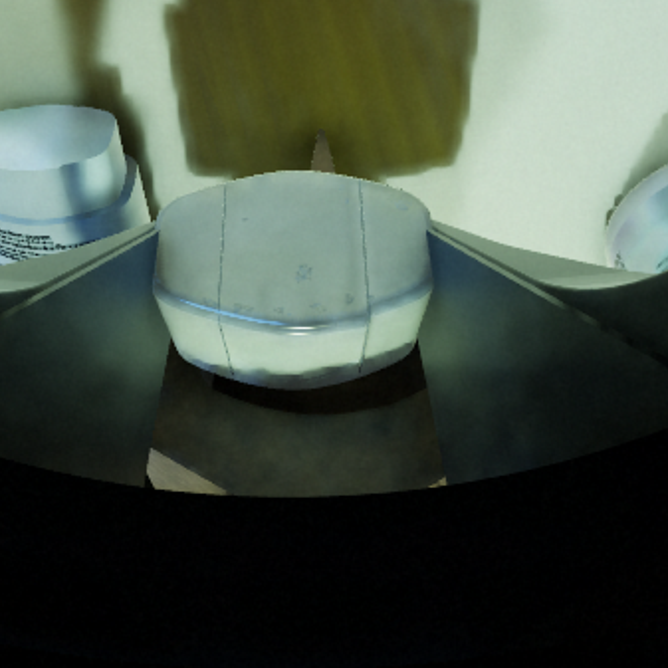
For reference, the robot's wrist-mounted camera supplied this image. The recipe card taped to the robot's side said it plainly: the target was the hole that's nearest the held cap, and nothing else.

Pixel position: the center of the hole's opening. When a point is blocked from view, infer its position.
(325, 342)
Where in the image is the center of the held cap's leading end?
(295, 313)
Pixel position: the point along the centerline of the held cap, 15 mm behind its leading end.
(293, 277)
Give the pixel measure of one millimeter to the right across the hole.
5.3
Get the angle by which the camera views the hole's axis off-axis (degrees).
35
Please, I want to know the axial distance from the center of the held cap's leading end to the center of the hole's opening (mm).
5
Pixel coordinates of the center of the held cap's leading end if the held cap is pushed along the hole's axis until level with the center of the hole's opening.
(296, 328)
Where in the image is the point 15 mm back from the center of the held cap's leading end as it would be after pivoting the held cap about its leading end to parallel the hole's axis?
(291, 260)
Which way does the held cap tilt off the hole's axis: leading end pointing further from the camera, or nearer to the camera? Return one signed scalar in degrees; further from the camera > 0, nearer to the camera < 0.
13
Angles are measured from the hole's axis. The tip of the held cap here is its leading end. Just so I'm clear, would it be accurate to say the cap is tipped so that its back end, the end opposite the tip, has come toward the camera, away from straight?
Yes
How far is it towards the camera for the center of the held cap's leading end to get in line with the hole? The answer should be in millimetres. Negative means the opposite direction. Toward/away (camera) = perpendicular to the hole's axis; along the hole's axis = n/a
4
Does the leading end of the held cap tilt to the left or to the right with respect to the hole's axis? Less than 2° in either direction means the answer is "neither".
neither
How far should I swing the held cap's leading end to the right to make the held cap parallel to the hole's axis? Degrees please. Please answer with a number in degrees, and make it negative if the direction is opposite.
1
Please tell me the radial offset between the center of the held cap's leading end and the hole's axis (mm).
6
